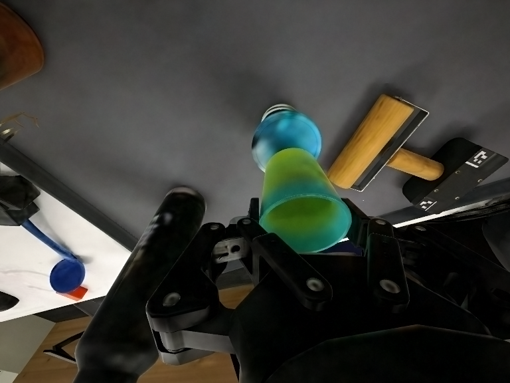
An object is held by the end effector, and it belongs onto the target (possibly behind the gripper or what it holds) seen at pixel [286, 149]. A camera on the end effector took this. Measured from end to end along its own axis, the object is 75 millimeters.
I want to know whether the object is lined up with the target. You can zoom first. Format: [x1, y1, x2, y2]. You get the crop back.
[220, 60, 390, 230]
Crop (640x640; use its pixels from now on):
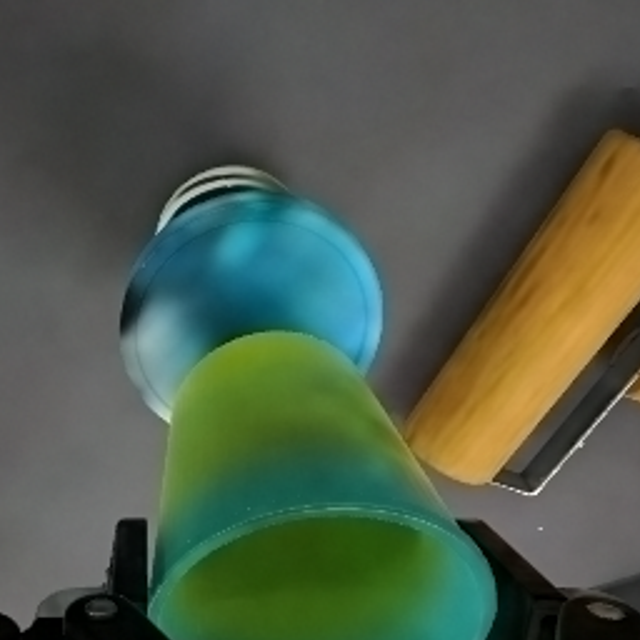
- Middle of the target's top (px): [249, 336]
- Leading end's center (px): [267, 414]
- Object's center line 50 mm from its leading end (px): [295, 544]
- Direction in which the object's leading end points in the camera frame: [0.02, -0.64, 0.77]
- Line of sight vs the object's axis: 35°
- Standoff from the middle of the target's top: 18 mm
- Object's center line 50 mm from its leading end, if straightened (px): [295, 537]
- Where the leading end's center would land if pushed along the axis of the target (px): [259, 381]
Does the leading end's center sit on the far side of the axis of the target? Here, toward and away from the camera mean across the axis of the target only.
Yes
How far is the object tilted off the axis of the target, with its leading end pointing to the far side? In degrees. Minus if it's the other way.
-2
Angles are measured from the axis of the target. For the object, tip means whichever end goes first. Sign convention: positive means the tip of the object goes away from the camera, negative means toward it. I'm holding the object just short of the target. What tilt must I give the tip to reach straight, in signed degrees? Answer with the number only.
2
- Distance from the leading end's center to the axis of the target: 14 mm
